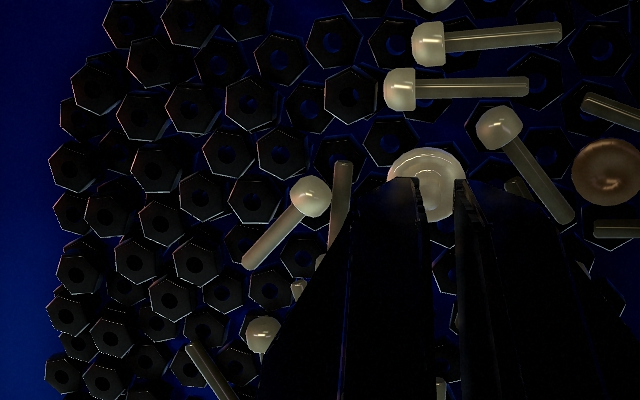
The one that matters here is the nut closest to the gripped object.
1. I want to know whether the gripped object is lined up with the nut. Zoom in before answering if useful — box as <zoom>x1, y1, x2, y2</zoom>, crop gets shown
<zoom>370, 110, 520, 260</zoom>
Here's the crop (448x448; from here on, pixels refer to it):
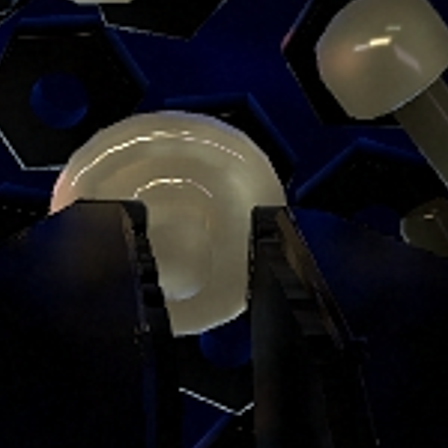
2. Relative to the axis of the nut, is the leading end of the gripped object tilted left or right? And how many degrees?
10.1 deg left
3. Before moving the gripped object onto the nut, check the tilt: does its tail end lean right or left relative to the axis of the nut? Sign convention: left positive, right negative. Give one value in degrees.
-10.1
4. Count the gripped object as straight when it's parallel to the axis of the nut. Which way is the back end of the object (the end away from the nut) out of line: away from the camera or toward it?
Away from the camera
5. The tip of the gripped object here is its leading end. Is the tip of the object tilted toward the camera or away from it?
toward
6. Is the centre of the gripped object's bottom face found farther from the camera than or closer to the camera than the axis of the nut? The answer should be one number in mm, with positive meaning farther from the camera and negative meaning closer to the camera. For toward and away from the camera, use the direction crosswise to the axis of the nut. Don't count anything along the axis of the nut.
+1.1
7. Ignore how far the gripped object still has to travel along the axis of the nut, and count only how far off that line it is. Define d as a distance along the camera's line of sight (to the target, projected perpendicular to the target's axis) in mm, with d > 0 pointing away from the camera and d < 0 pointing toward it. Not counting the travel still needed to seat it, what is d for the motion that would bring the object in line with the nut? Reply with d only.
-1.1
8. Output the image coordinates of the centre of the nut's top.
[210, 180]
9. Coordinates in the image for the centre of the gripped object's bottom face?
[166, 218]
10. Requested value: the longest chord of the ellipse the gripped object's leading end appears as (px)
237
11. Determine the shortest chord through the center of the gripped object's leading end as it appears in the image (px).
209
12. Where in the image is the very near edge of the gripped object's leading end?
[196, 112]
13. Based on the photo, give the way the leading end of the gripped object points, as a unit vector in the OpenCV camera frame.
[0.06, -0.46, 0.89]
